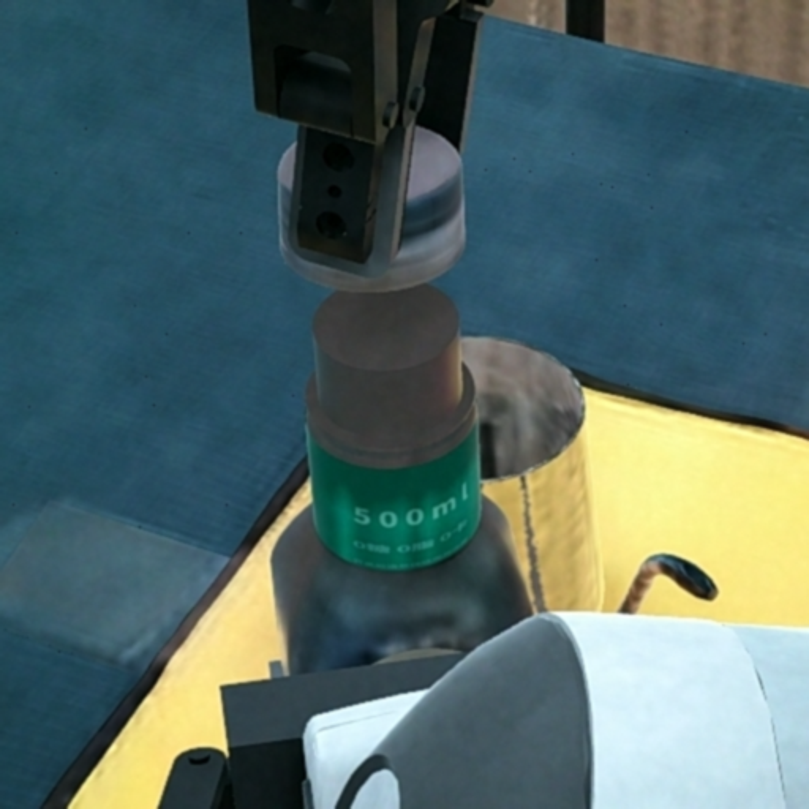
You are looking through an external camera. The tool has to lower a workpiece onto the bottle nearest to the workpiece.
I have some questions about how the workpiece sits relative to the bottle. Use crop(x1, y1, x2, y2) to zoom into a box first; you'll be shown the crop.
crop(250, 180, 560, 490)
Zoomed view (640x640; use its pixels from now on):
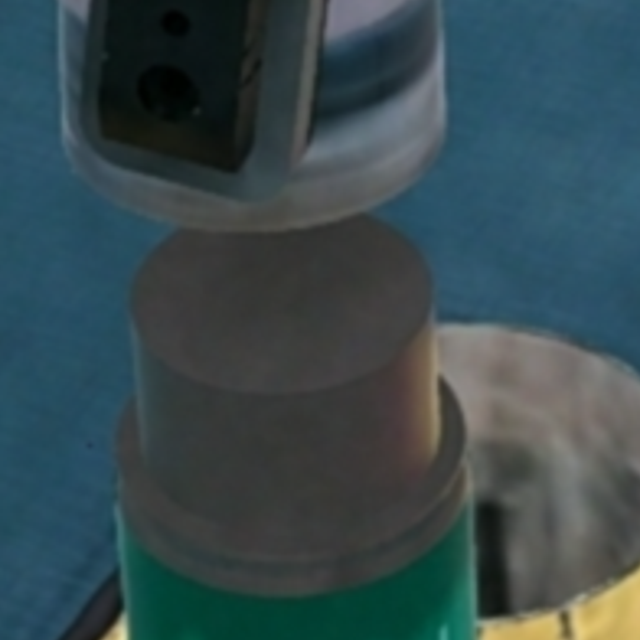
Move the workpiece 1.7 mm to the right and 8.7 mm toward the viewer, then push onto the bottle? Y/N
No. Swing the workpiece's top 6 deg toward the viewer, pivoting on its lower end. Then make that move, and push it straight on.
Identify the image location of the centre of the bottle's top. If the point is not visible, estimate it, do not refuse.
(281, 293)
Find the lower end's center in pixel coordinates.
(254, 133)
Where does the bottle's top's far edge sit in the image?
(275, 200)
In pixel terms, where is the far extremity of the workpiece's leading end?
(247, 38)
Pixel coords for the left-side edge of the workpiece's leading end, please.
(63, 141)
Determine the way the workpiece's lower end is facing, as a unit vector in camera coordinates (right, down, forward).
[0.02, 0.83, 0.56]
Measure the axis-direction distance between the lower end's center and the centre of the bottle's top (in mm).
14.3 mm
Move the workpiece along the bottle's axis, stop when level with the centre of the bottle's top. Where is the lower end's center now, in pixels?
(261, 242)
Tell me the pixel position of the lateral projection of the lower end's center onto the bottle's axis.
(274, 184)
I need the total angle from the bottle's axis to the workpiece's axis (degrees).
6 deg
